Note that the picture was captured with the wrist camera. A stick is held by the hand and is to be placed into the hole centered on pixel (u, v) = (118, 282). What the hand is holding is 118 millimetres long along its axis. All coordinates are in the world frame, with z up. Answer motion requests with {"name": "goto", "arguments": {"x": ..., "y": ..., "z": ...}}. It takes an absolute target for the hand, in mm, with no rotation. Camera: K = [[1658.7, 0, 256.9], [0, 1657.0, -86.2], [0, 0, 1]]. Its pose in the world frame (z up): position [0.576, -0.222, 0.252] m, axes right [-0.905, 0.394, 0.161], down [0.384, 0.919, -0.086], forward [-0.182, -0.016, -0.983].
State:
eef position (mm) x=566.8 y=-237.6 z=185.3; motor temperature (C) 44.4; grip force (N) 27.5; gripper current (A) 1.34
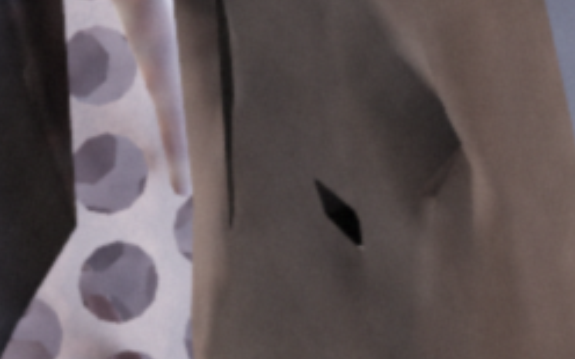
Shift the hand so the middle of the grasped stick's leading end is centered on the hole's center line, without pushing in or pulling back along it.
{"name": "goto", "arguments": {"x": 576.5, "y": -230.7, "z": 185.3}}
